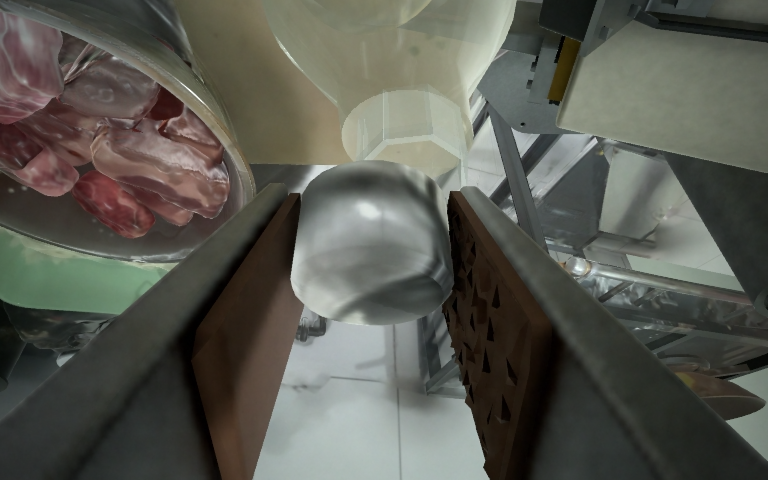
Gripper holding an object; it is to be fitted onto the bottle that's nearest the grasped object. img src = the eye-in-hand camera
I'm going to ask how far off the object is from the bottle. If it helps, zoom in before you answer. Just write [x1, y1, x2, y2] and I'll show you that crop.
[200, 0, 550, 350]
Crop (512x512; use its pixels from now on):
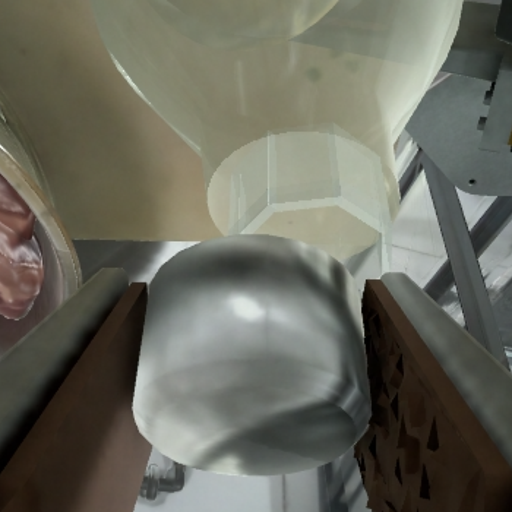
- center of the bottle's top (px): (312, 262)
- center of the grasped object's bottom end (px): (254, 308)
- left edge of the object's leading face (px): (149, 311)
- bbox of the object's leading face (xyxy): [147, 234, 360, 363]
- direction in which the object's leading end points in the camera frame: [0.00, -0.84, 0.55]
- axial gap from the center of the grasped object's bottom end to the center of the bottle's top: 6.4 mm
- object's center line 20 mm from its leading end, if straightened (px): (254, 433)
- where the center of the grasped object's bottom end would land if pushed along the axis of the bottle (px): (254, 275)
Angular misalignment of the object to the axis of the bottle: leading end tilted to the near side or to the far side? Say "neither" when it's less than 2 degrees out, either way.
near side
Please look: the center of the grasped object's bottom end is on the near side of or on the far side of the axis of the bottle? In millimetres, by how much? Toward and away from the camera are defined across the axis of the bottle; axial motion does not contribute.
far side, 2.2 mm
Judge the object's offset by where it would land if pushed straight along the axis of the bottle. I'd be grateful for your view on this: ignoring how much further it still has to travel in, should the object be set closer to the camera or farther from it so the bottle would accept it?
closer
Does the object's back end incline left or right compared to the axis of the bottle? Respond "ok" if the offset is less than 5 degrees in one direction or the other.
ok
